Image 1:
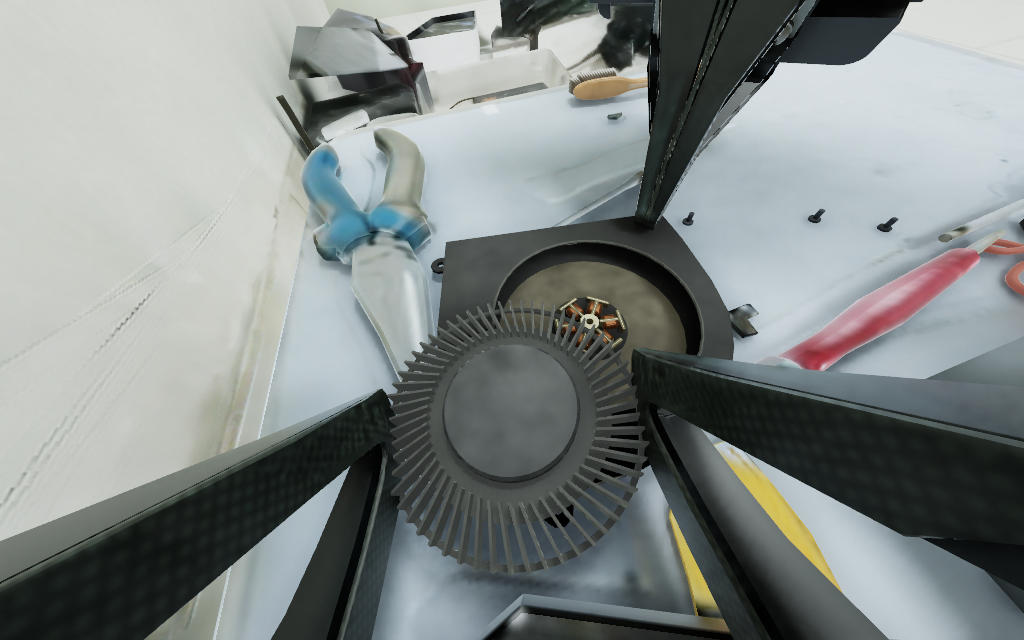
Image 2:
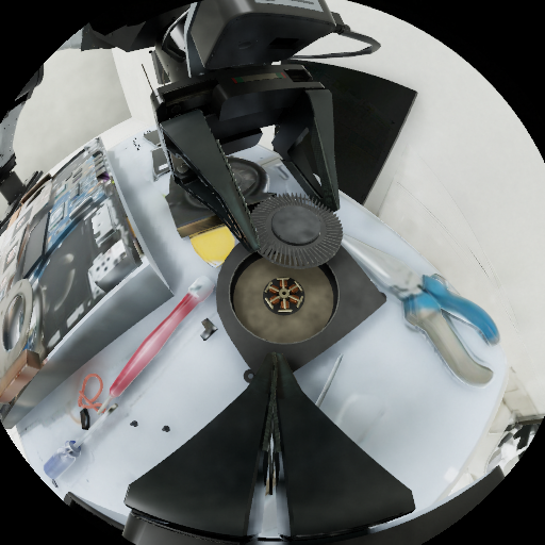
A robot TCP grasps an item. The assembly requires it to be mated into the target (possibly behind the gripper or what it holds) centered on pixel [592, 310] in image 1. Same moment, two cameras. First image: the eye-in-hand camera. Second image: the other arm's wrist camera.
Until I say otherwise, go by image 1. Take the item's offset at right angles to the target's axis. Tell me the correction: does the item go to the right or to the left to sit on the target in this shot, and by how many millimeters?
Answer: To the right, 18.8 millimeters
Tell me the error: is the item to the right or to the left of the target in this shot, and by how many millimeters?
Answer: To the left, 18.8 millimeters
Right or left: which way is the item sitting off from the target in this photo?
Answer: left
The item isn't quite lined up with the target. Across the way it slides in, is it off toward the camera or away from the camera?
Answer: toward
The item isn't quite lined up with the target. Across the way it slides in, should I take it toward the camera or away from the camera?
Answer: away
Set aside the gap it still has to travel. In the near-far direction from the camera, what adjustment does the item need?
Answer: Move it farther from the camera.
